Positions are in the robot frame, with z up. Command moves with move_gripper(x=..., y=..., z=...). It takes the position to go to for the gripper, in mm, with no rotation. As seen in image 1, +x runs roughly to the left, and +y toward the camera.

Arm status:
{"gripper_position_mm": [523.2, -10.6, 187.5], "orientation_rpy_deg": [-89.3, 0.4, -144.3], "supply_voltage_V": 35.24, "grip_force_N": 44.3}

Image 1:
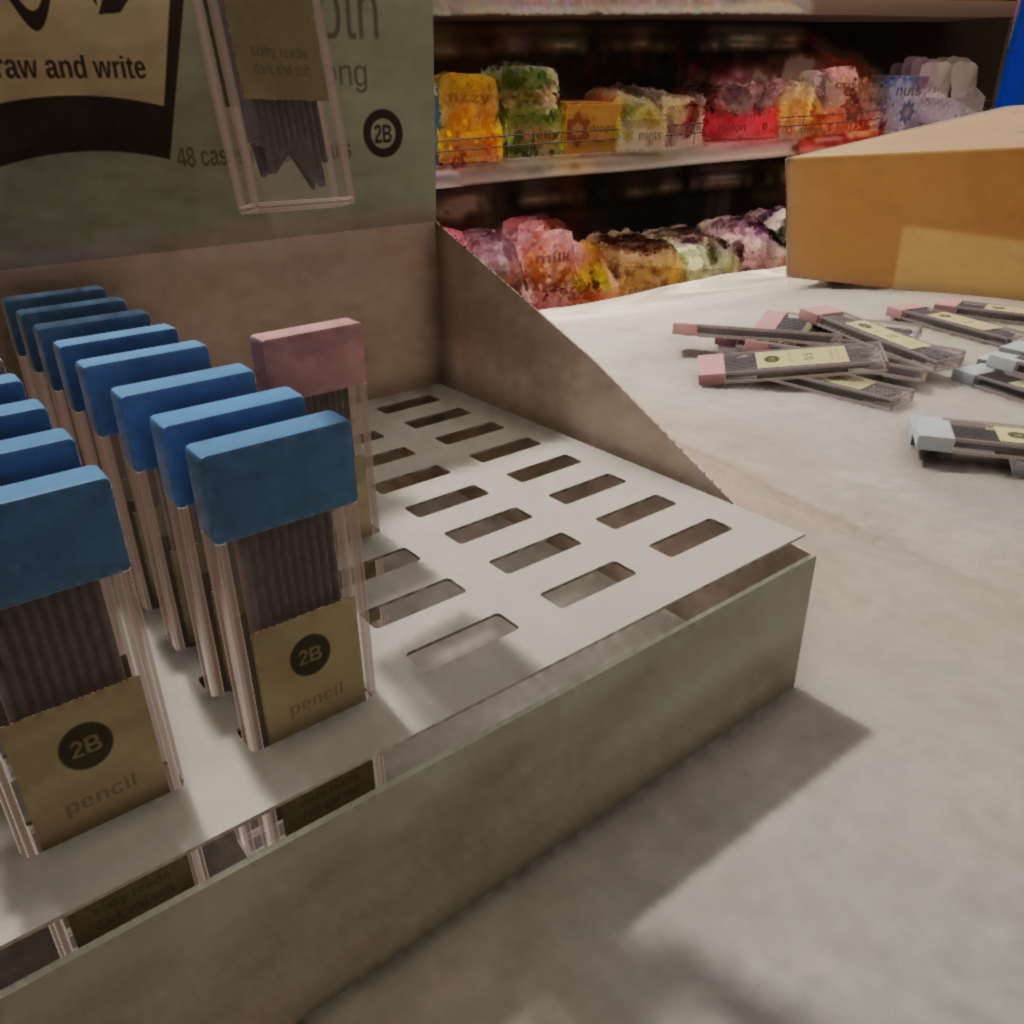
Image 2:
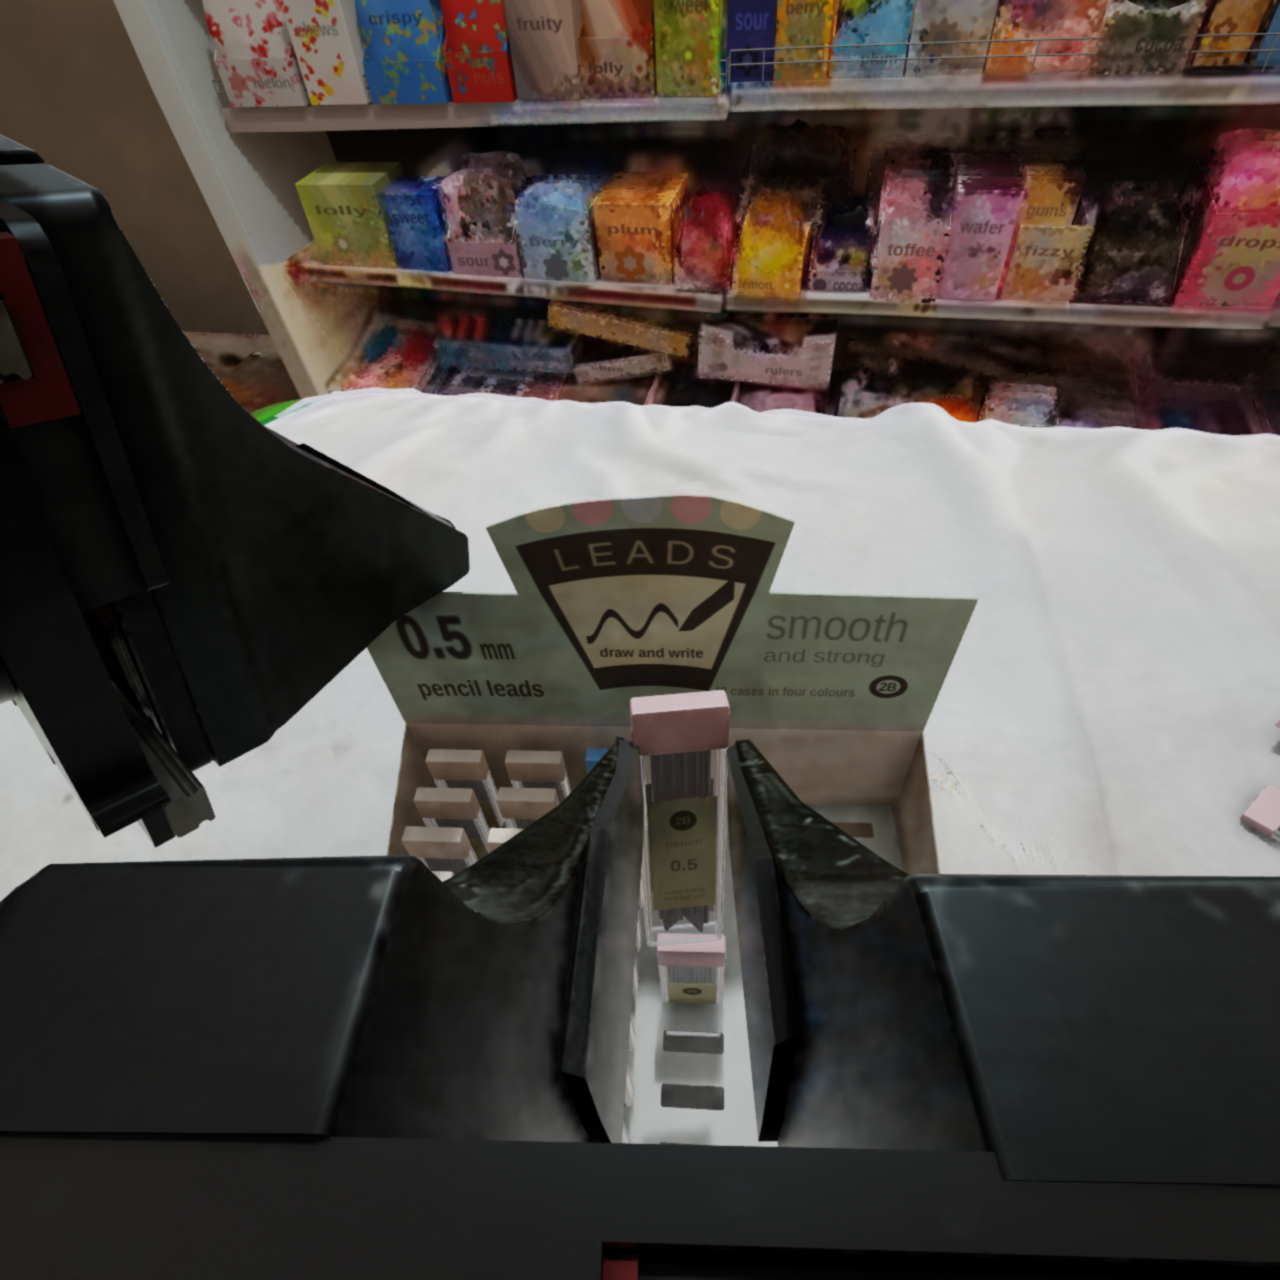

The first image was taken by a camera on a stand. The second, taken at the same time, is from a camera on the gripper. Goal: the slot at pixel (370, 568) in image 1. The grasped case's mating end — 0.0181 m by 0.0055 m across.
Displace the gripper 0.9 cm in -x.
move_gripper(x=514.2, y=-10.6, z=187.5)
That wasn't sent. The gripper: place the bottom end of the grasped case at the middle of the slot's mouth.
move_gripper(x=517.4, y=-5.4, z=128.1)
